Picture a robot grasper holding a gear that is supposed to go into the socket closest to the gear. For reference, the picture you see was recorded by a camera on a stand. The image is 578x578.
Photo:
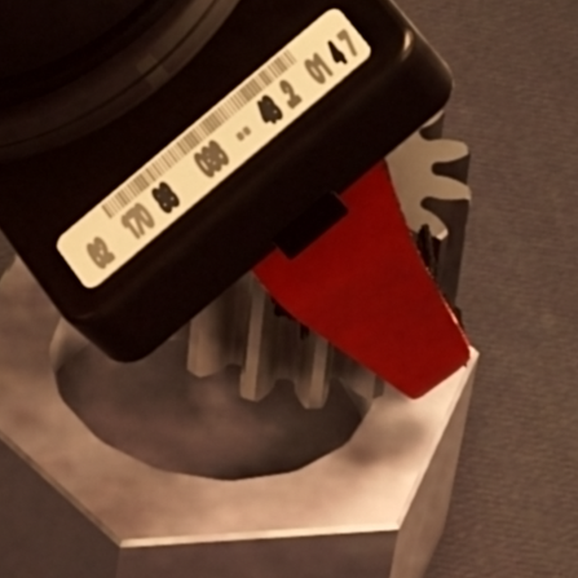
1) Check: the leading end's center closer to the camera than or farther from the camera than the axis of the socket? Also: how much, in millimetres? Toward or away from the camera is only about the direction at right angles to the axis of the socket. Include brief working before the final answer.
Leading end at x=298, y=298, socket at x=213, y=364
Gap along the axis ≈ 4.9 mm
Pushed straight in, it lands at x=294, y=324
Its miss has a component of 52.1 px farther from the camera
Scale that way ≈ 4.98 px/mm
Offset = 52.1 / 4.98 = 10.5 mm
Answer: farther, 10.5 mm
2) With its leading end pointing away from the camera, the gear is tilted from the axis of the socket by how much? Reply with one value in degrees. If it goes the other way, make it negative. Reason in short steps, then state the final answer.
If it were straight, the gear would be seen about 48° from end-on
It's seen about 46° from end-on
Its top leans 48 - 46 = 2° closer to the camera, so its leading end points farther from the camera
Answer: 2
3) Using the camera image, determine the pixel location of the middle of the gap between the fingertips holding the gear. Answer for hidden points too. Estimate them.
x=310, y=246
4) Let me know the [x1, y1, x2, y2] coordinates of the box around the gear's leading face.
[141, 192, 452, 408]
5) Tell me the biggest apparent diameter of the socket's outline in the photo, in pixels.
327 px
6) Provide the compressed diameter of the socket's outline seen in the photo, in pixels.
219 px
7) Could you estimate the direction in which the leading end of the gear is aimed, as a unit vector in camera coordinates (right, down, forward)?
[-0.08, 0.72, 0.69]
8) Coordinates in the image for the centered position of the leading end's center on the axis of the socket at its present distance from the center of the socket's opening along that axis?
x=217, y=338
